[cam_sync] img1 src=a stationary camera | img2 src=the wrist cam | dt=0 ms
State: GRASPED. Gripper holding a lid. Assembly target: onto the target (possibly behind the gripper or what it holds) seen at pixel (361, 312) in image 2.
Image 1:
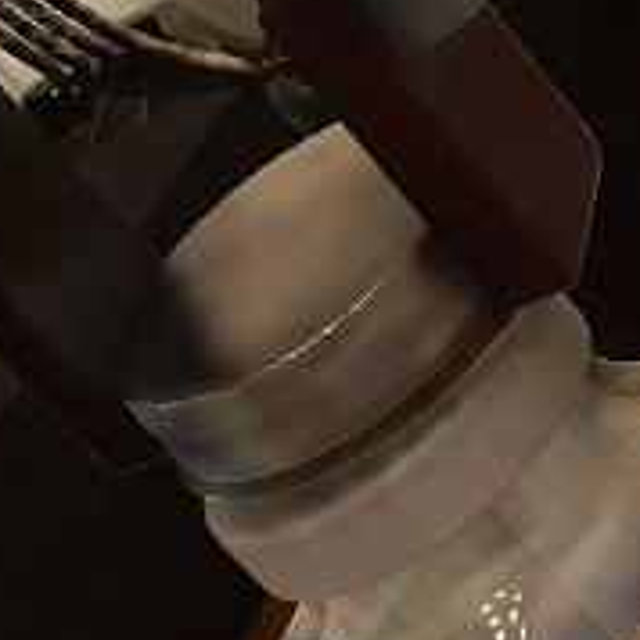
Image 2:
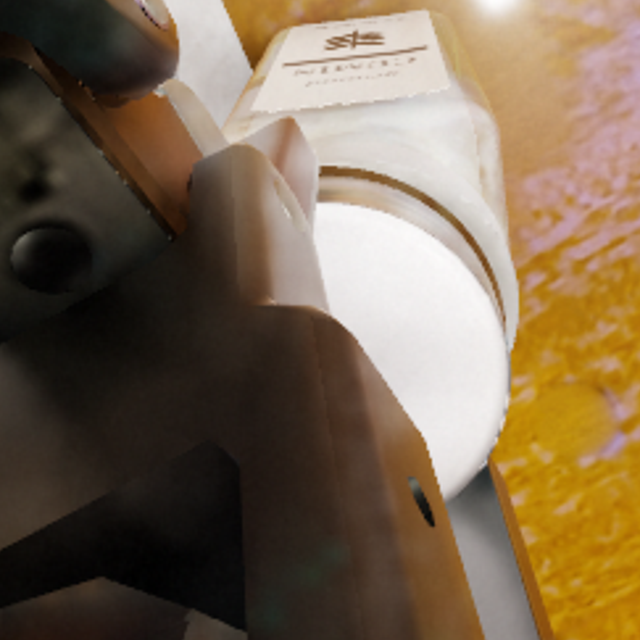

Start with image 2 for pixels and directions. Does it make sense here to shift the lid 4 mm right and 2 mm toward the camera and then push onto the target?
No. Tilt the lid's rear end 5 degrees away from the camera, pivoting on its leading end. Then make that move, and guide it straight on.
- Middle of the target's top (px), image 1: (360, 384)
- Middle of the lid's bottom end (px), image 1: (359, 339)
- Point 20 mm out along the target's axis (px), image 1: (227, 236)
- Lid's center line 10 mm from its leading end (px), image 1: (298, 266)
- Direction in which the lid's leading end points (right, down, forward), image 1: [0.63, 0.69, 0.36]
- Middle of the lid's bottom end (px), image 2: (330, 332)
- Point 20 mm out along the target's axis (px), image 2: (358, 402)
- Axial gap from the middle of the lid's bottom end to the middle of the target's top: 2 mm
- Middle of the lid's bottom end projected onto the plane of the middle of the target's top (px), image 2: (331, 323)
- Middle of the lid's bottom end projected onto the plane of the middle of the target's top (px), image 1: (374, 356)
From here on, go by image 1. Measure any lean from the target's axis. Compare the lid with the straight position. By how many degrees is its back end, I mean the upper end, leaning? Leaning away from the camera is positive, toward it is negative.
-4°
